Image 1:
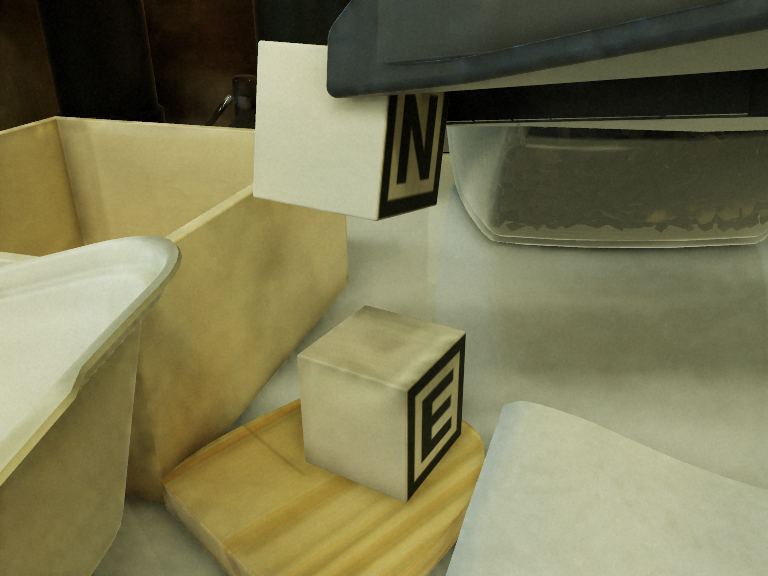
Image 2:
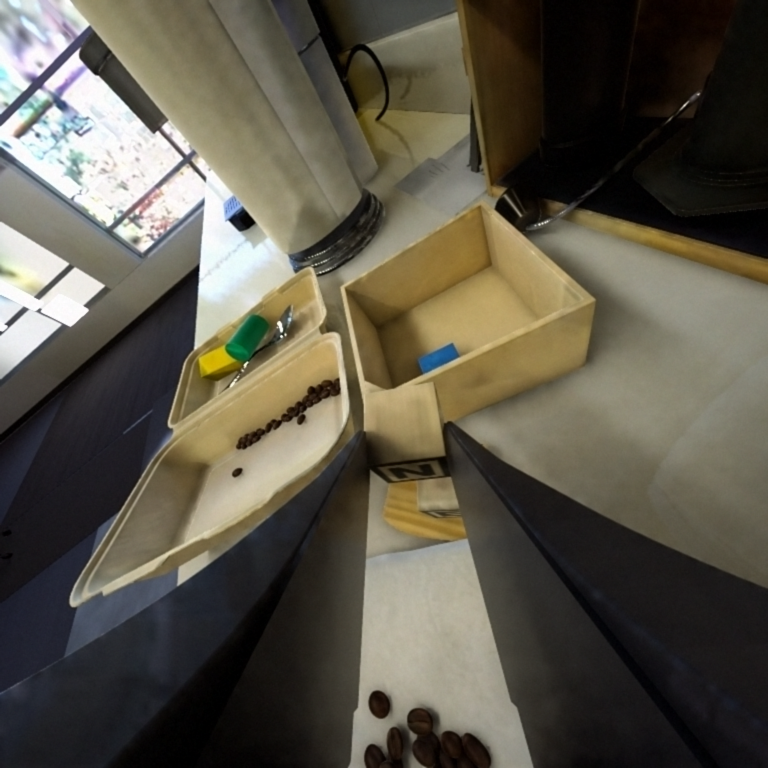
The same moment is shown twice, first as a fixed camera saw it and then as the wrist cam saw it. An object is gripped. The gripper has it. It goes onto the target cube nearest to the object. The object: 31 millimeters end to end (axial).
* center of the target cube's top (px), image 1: [383, 341]
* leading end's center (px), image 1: [348, 202]
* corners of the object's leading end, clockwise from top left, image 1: [251, 197], [326, 186], [437, 206], [377, 222]
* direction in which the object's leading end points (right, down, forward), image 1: [-0.10, 0.95, 0.29]
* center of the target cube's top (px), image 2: [441, 480]
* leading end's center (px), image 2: [416, 447]
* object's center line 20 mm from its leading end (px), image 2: [407, 431]
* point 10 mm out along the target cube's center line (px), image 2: [435, 476]
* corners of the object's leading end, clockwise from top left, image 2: [384, 422], [443, 413], [453, 476], [387, 484]
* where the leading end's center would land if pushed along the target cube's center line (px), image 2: [438, 465]
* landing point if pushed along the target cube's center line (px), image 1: [352, 335]

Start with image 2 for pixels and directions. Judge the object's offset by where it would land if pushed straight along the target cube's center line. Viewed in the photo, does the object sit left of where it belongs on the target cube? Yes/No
Yes

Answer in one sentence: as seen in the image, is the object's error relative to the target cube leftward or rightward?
Its error is leftward.

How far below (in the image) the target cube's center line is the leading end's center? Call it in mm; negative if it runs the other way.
-8

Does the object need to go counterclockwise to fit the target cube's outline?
No

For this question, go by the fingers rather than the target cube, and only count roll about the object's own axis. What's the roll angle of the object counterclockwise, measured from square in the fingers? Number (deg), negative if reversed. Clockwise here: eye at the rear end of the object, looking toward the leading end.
-1

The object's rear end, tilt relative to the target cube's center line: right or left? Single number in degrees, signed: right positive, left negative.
+11

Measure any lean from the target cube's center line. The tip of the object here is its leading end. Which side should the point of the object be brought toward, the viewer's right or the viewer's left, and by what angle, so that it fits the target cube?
The viewer's right, 11°
